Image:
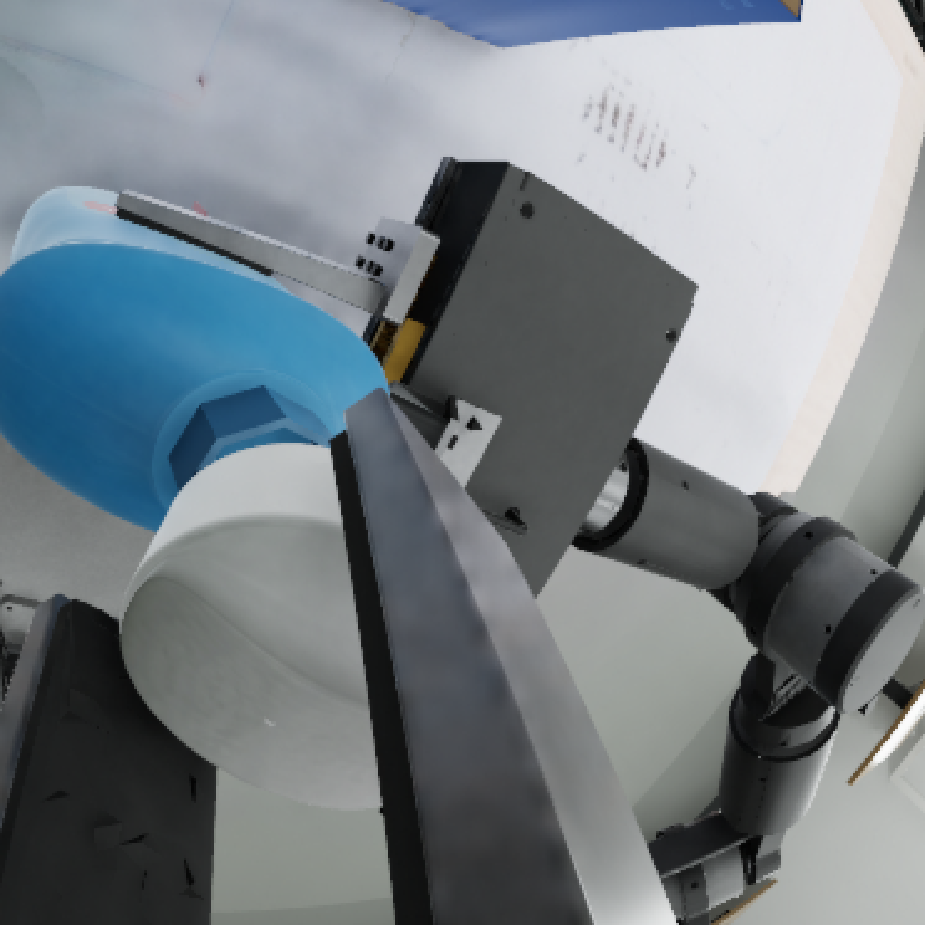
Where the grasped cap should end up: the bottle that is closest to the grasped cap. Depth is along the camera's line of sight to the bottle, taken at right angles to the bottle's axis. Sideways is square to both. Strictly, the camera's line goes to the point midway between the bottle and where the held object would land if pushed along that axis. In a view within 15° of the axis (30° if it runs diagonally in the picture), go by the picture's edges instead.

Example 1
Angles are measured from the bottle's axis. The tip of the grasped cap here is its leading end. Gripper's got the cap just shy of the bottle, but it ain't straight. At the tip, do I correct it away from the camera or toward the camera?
Toward
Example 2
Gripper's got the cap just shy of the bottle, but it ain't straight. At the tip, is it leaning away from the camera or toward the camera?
Away
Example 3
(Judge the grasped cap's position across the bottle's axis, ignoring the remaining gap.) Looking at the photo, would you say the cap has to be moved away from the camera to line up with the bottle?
Yes
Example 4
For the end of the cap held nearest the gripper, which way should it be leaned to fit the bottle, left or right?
right
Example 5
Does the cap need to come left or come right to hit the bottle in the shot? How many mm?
Right, 1.1 mm
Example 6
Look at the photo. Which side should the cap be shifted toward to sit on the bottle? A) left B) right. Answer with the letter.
B
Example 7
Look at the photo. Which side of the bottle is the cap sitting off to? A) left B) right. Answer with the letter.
A
